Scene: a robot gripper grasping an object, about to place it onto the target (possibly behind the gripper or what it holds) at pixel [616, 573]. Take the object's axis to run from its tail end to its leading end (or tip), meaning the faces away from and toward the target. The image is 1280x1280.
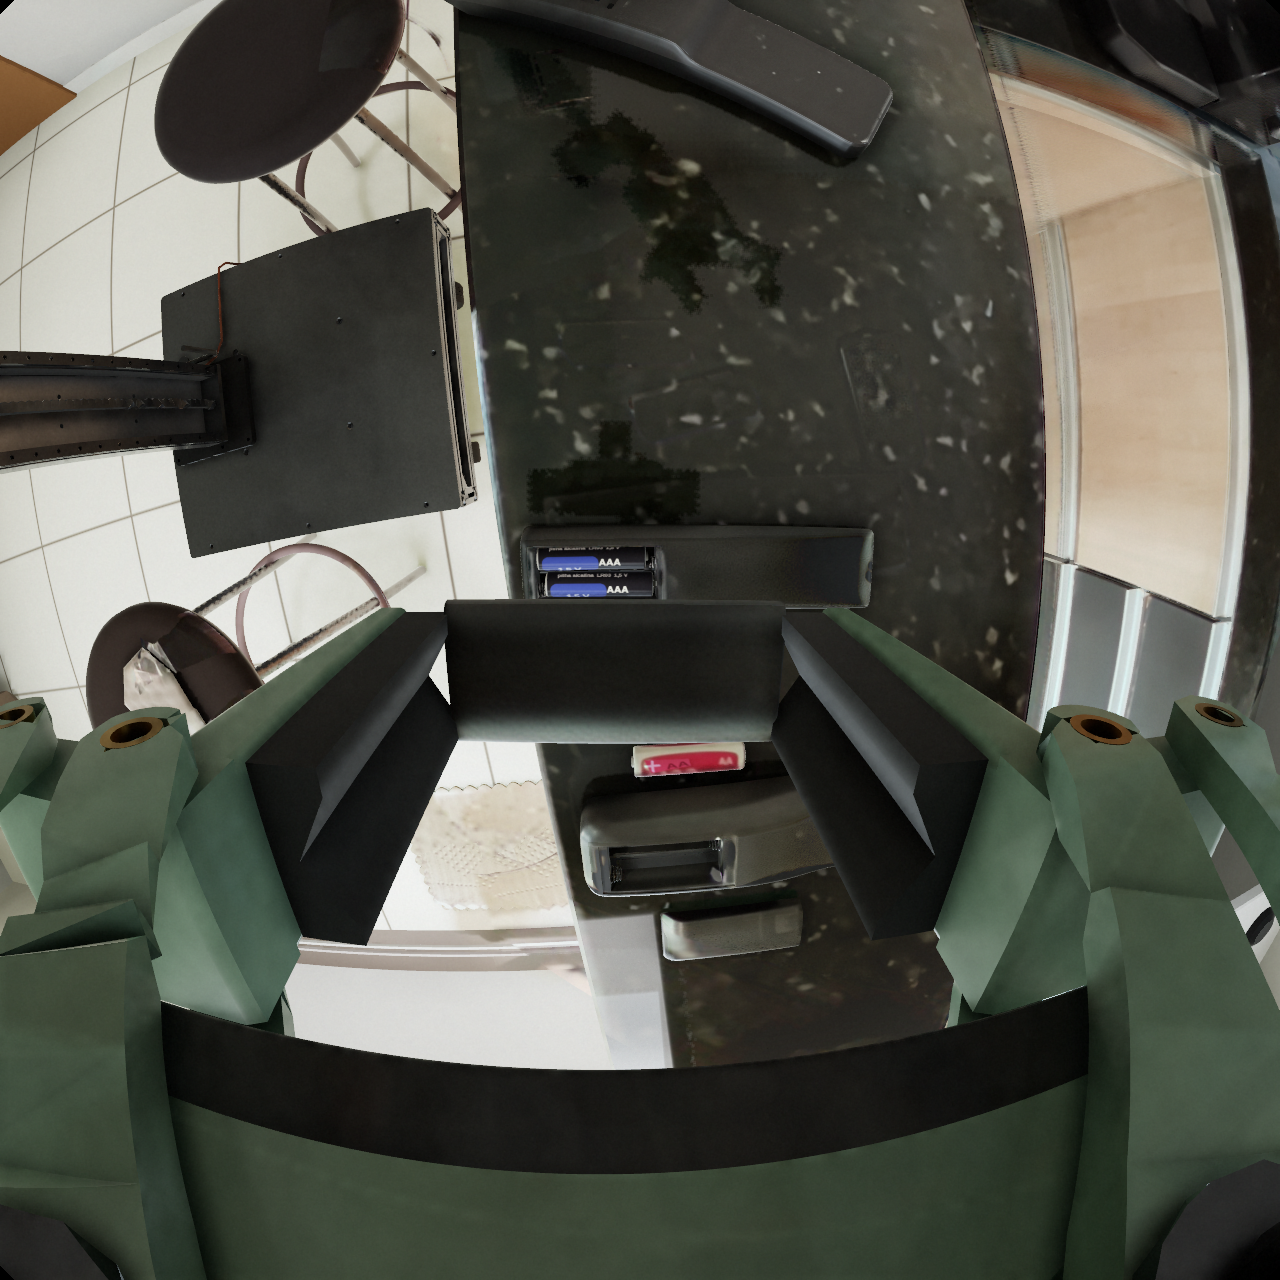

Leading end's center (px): (614, 672)
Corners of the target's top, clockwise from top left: (519, 539), (712, 537), (710, 608), (522, 610)
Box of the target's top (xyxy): [519, 537, 712, 610]
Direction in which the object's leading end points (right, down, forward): [-0.04, -0.30, 0.95]
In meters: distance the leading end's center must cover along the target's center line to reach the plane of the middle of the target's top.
Unclear from nearly end-on: about 0.1380 to 0.1640 m. A side view would settle it.
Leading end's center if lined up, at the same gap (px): (621, 753)
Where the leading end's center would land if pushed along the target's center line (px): (613, 536)
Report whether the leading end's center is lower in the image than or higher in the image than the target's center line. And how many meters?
0.0148 m higher
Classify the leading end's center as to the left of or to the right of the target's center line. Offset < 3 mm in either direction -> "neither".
neither
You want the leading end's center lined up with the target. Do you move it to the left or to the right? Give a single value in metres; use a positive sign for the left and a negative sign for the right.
-0.0009
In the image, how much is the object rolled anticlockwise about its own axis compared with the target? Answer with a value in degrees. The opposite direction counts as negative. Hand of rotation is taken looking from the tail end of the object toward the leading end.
-1
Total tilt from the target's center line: 1°
